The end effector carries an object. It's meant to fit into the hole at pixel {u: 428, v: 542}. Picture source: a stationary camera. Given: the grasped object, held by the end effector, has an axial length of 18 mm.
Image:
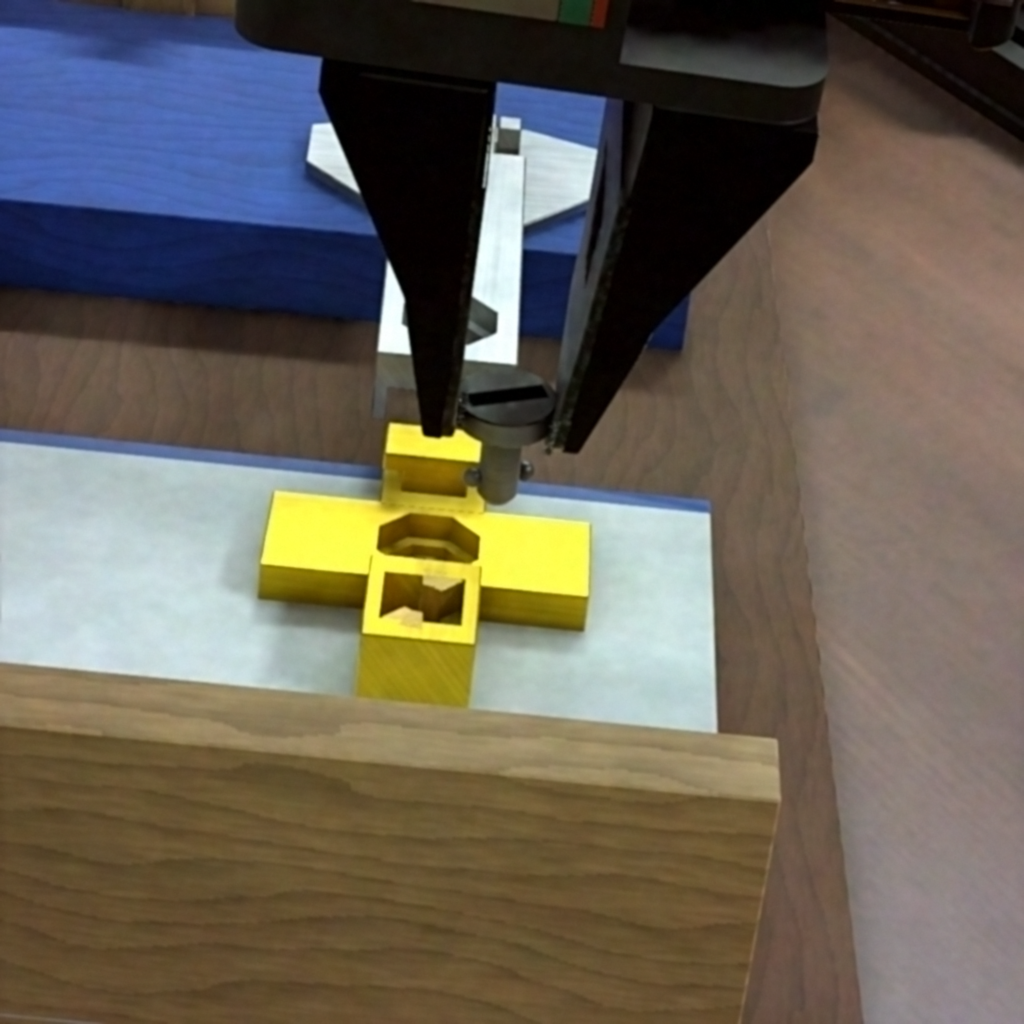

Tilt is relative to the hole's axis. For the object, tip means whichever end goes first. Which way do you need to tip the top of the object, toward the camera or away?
away
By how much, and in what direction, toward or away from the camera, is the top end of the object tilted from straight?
4° toward the camera
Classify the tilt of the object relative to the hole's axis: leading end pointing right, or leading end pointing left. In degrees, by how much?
0°
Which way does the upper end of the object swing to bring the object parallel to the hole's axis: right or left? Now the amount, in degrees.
0°
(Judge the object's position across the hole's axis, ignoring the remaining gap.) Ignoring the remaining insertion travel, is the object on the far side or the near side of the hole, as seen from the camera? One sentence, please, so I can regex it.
It is on the near side.
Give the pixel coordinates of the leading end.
[496, 498]
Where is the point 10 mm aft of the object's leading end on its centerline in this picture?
[501, 442]
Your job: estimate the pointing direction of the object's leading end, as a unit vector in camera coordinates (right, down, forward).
[-0.09, 0.79, 0.61]
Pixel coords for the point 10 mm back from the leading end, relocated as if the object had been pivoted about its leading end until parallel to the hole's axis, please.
[502, 439]
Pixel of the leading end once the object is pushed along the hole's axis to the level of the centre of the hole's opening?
[489, 554]
